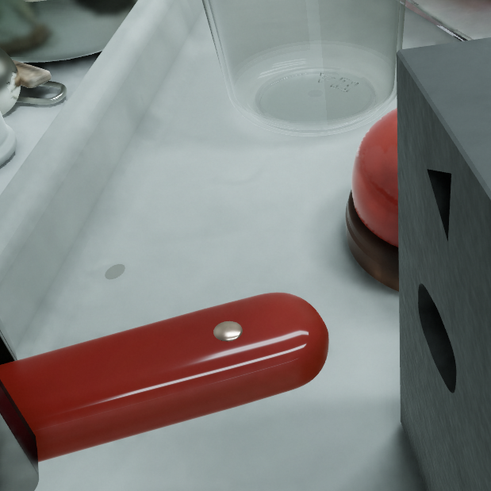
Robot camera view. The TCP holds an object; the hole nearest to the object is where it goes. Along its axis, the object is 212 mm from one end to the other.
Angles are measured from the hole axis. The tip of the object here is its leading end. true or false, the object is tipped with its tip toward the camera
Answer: false

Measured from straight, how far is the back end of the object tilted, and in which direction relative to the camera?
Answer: 11°, toward the camera

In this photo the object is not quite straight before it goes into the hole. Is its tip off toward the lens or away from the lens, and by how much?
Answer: Away from the lens, 11°

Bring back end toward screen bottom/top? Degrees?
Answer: Toward screen top, 3°

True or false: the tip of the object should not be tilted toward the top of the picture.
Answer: True

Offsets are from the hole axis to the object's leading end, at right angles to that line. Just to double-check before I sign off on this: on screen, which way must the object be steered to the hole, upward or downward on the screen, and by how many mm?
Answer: Downward, 5.8 mm

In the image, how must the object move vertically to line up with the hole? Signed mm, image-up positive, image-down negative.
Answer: -5.8 mm

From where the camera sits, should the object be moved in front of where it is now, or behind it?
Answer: in front

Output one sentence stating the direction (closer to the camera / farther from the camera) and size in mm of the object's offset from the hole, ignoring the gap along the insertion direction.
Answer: The object is 1.7 mm farther from the camera.

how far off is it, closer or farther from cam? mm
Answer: farther, 1.7 mm
